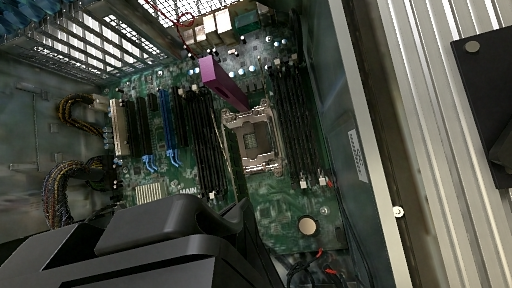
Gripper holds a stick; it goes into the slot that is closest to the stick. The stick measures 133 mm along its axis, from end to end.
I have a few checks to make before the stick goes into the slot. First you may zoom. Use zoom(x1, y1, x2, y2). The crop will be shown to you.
zoom(130, 50, 290, 210)
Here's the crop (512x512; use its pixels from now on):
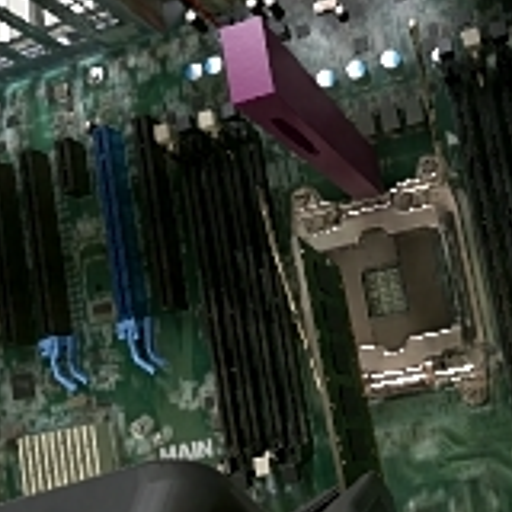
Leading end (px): [318, 253]
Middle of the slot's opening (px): [297, 138]
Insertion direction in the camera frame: [-0.19, -0.98, 0.10]
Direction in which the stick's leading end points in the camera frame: [-0.22, -0.94, 0.27]
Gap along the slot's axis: 35.7 mm
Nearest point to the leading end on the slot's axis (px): [319, 257]
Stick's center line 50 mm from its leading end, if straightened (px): [350, 435]
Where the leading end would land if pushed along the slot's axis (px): [295, 129]

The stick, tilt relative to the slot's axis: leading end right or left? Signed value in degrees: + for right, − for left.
-1

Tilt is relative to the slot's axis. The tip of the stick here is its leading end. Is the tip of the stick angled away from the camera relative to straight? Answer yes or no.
yes

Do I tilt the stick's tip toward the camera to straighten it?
Yes.

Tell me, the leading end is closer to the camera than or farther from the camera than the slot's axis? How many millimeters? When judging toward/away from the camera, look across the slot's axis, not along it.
Hard to tell from this view: somewhere between 14.0 mm closer and 3.0 mm closer. A closer look or another angle would help.
